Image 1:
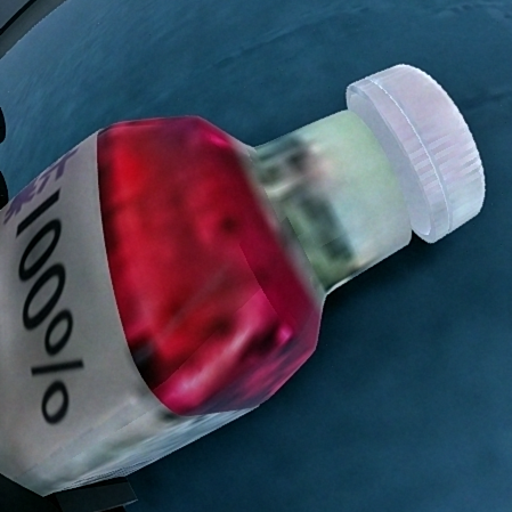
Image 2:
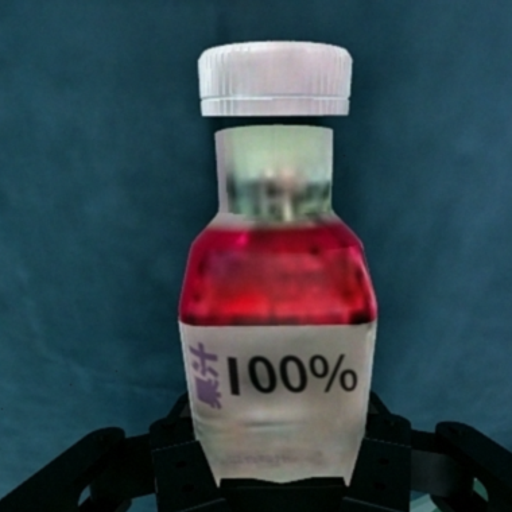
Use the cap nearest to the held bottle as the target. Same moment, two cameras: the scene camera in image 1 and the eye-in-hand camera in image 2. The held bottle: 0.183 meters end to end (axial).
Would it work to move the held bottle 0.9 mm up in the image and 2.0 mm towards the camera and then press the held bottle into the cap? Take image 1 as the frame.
No. Swing the held bottle's rear end 2° down in the image and 7° away from the camera, pivoting on its leading end. Then make that move, and guide it straight in.
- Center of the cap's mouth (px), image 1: (387, 165)
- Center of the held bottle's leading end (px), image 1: (371, 179)
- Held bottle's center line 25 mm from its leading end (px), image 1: (270, 231)
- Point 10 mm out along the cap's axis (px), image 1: (347, 187)
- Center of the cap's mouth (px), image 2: (274, 114)
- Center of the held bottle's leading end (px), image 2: (273, 132)
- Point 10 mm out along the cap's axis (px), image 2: (274, 155)
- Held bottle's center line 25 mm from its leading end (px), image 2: (275, 222)
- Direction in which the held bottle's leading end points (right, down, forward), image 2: [-0.02, -0.91, -0.42]
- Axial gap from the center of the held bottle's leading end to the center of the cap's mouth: 4.2 mm
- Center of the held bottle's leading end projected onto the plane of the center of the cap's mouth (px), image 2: (273, 114)
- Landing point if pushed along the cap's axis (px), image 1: (388, 170)
